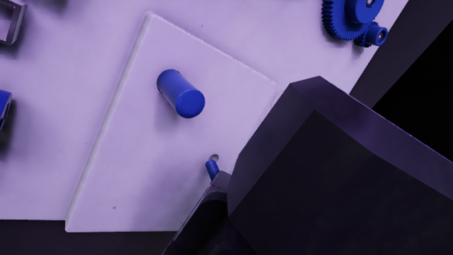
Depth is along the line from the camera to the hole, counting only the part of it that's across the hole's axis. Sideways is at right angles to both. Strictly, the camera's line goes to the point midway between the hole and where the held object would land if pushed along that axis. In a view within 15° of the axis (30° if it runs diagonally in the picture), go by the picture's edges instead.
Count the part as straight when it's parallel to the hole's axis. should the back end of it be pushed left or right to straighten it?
right

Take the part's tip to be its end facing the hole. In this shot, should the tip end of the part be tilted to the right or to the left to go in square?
It should be tilted to the left.

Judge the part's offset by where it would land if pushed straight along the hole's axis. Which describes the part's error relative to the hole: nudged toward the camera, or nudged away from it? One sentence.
It's nudged toward the camera.

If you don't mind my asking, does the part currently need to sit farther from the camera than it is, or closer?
farther

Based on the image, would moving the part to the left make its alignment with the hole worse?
Yes

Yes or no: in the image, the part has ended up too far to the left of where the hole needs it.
Yes
